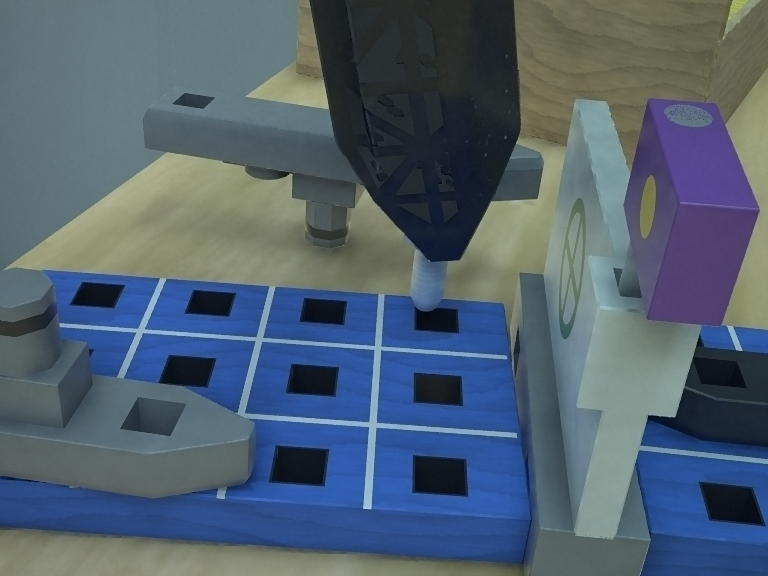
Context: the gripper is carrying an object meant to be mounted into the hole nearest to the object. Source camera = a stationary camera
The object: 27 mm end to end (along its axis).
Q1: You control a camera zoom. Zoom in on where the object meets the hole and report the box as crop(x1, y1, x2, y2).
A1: crop(350, 240, 470, 360)
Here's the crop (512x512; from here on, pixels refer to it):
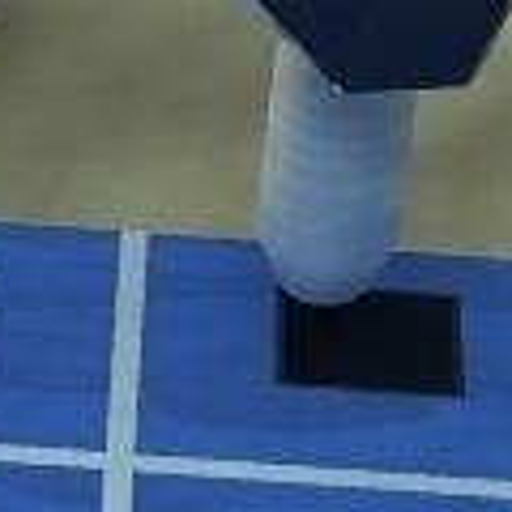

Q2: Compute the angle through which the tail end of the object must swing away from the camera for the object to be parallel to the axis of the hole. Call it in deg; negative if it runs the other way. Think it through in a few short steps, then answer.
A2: If it were straight, the object would be seen about 57° from end-on
It's seen about 53° from end-on
Its tail end leans 57 - 53 = 4° closer to the camera, so its bottom points farther from the camera
Answer: 4

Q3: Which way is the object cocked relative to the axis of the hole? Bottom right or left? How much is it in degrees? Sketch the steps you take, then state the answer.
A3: Bottom at (320, 281)
10 mm back along its center line: (343, 99)
If it were straight, that would be at (341, 90)
The difference has a component of 3.6 px right
At about 22.8 px/mm, that's 3.6 / 22.8 = 0.2 mm
Its tail end leans asin(0.2 / 10) = 1° that way, so its bottom points left
Answer: Left, 1 degree

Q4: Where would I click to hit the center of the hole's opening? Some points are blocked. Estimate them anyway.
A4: (369, 339)

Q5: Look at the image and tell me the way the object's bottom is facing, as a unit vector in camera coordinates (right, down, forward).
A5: [-0.08, 0.81, 0.59]

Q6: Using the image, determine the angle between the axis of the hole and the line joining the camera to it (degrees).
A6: 57 degrees

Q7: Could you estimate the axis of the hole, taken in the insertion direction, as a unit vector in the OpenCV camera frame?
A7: [-0.07, 0.85, 0.53]

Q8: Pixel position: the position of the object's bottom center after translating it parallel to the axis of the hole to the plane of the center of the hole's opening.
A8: (314, 336)
